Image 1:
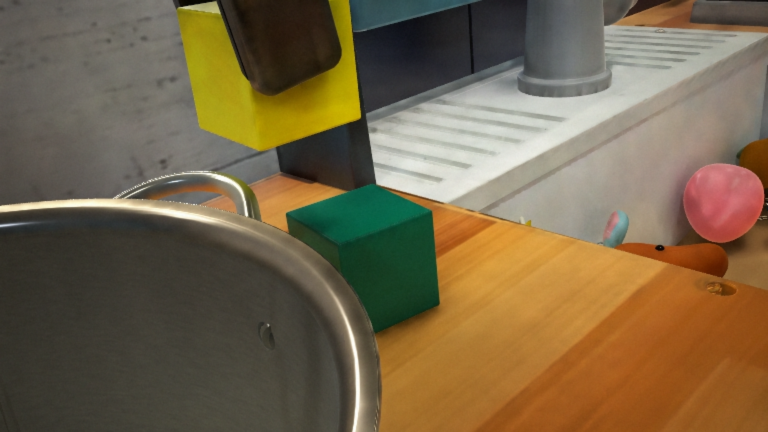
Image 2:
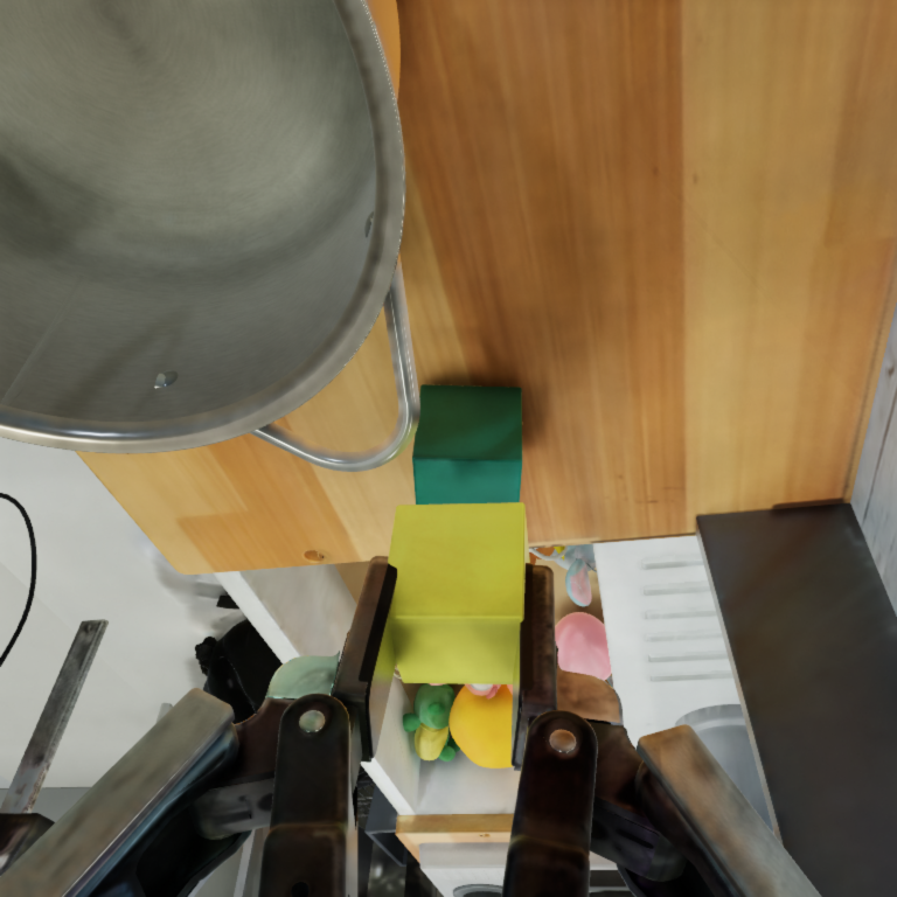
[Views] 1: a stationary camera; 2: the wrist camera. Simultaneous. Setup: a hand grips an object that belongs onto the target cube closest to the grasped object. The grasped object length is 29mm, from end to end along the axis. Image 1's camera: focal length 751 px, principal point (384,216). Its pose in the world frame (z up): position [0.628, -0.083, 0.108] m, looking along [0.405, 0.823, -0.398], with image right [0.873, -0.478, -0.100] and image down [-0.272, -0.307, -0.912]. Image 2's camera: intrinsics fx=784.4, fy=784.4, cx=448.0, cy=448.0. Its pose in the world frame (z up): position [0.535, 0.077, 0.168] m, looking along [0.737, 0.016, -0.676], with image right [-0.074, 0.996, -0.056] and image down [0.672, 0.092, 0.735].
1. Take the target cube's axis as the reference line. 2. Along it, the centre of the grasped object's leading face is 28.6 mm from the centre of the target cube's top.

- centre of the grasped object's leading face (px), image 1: (279,124)
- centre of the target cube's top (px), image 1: (357,211)
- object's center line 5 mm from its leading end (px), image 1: (276,104)
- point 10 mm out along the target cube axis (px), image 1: (352,176)
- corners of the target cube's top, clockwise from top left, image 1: (283,212), (372,182), (434,209), (338,245)
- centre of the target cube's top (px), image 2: (467,494)
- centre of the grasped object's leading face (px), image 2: (466,540)
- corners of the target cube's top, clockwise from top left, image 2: (411,457), (523,460), (518,528), (416,525)
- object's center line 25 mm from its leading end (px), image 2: (459,635)
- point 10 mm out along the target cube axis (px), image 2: (465,523)
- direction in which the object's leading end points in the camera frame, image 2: [0.08, -0.73, 0.67]
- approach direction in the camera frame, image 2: [0.06, -0.73, 0.68]
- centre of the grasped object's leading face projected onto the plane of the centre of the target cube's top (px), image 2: (471,451)
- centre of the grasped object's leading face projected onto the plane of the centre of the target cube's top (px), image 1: (296,230)

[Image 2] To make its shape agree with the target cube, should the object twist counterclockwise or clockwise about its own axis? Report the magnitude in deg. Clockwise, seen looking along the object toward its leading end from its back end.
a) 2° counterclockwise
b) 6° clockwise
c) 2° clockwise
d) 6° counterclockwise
b

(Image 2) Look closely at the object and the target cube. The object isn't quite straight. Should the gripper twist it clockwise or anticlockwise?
clockwise

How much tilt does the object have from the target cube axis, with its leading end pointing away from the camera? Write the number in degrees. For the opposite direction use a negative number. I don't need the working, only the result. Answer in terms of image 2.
0

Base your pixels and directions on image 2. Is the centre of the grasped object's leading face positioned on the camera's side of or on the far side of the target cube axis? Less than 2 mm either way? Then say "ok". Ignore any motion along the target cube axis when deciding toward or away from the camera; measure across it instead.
camera's side

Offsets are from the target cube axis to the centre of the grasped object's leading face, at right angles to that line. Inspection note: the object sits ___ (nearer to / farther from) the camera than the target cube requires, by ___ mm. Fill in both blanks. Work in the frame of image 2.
Nearer to, 17.9 mm

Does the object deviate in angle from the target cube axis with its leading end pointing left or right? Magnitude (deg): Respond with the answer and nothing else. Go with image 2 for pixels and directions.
right, 1°

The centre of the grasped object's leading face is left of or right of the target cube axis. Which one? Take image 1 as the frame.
left

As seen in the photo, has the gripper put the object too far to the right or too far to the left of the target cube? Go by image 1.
It has put it too far to the left.
